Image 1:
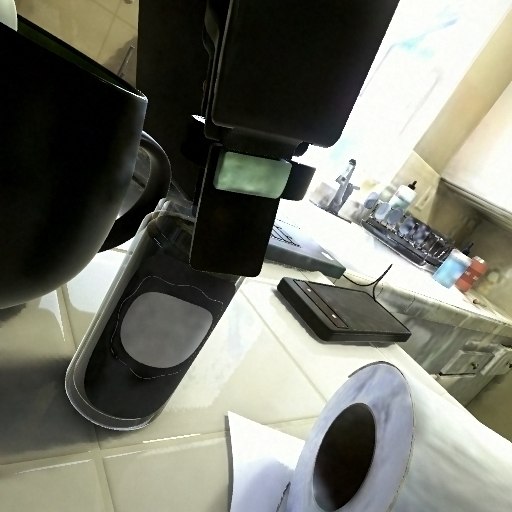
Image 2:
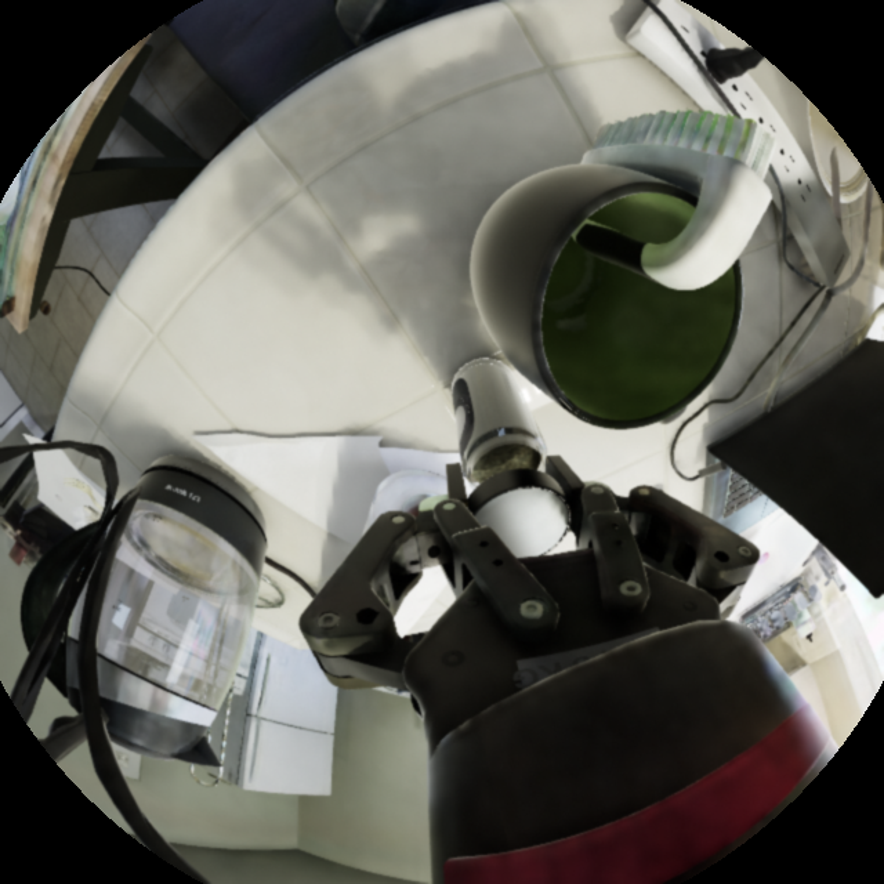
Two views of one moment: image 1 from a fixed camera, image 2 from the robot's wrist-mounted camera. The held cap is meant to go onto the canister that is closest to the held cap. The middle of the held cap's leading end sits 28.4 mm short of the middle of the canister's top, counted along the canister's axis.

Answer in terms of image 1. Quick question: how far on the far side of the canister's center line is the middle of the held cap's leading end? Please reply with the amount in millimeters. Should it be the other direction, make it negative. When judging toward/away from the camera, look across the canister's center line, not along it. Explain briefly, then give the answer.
Image 1: leading end at [243, 173], canister at [202, 238]
Image 2: leading end at [514, 511], canister at [506, 465]
Let g be the gap along the axis, d the offset away from image 1's camera, and s the offset to the right in image 1
s ≈ 1.2 mm
In image 1 it looks 26.4 mm out along the axis: 0.95 g + 0.32 d = 26.4
In image 2 it looks -1.9 mm across the axis (right is positive): 0.9 d - 0.44 s = -1.9
Solving: g = 28.3 mm, d = -1.5 mm
=> -1.5
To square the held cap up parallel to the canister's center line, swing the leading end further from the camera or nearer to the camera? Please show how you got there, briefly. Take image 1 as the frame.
If it were straight, the held cap would be seen about 83° from end-on
It's seen about 81° from end-on
Its rear end leans 83 - 81 = 2° nearer to the camera, so its leading end points further from the camera
=> Nearer
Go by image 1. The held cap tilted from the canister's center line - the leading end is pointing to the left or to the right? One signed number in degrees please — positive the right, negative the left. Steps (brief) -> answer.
Leading end at [243, 173]
10 mm back along its center line: [253, 145]
If it were straight, that would be at [258, 147]
The difference has a component of 4.7 px to the left
At about 3.01 px/mm, that's 4.7 / 3.01 = 1.6 mm
Its rear end leans asin(1.6 / 10) = 9° that way, so its leading end points to the right
=> 9
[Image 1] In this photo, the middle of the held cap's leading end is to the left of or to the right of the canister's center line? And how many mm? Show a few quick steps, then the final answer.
Leading end at [243, 173], canister at [202, 238]
Gap along the axis ≈ 28.4 mm
Pushed straight on, it lands at [204, 241]
Its miss has a component of 3.2 px to the right
Scale that way ≈ 2.74 px/mm
Offset = 3.2 / 2.74 = 1.2 mm
=> 1.2 mm right
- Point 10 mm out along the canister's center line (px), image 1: [215, 216]
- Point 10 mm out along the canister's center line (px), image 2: [510, 479]
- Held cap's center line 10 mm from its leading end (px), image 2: [519, 527]
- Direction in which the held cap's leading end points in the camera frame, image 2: [-0.04, -0.48, 0.87]
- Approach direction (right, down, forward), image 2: [-0.05, -0.62, 0.78]
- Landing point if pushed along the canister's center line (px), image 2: [502, 467]
